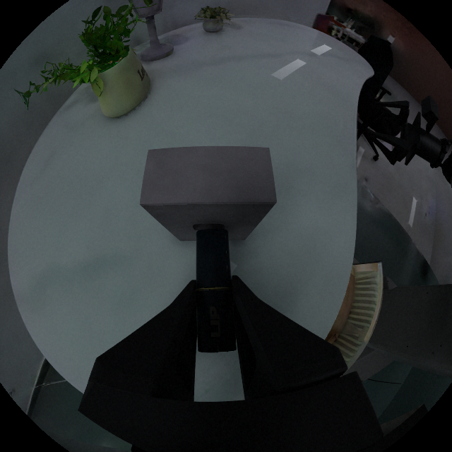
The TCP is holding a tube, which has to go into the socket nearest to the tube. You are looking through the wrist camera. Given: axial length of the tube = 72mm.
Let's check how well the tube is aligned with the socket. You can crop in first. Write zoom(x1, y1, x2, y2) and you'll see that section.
zoom(130, 170, 290, 330)
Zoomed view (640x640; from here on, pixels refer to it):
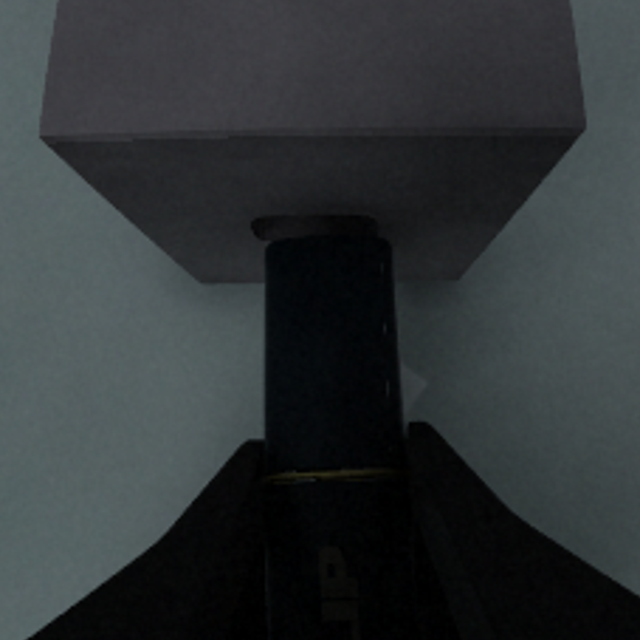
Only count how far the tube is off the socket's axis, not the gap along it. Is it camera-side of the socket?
Yes.
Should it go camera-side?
No.
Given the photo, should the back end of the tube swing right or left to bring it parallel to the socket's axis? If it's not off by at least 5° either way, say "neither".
neither
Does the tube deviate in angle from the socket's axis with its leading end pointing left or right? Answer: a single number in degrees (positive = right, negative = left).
-0.7
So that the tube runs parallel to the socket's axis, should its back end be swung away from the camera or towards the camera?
Away
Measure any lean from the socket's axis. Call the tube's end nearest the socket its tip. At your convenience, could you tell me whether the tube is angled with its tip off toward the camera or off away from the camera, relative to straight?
Away
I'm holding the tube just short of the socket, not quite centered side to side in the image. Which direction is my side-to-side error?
Rightward.
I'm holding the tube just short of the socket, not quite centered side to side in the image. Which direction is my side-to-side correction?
Leftward.
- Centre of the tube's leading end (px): (329, 260)
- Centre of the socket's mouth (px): (315, 228)
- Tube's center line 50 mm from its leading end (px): (340, 572)
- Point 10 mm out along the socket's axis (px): (315, 286)
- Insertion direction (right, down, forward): [-0.03, -0.97, 0.24]
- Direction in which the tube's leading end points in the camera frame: [-0.06, -0.87, 0.48]
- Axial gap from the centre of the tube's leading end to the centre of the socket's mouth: 6 mm
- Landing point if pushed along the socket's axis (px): (328, 222)
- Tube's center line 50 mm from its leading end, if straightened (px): (335, 565)
